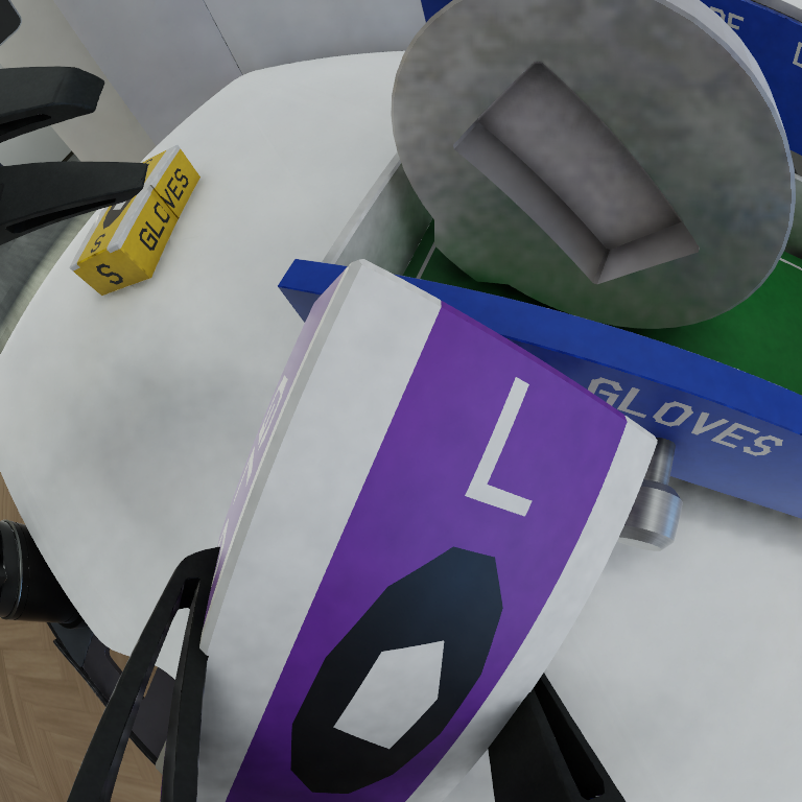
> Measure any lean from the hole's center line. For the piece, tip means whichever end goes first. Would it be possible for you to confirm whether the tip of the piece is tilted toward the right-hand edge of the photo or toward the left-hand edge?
It is tilted toward the left-hand edge.
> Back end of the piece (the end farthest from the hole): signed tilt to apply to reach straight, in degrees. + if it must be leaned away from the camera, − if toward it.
-13°
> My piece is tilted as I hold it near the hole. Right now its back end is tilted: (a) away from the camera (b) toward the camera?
a
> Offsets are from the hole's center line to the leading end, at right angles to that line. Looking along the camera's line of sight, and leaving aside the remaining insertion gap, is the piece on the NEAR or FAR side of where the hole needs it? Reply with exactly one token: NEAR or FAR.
NEAR
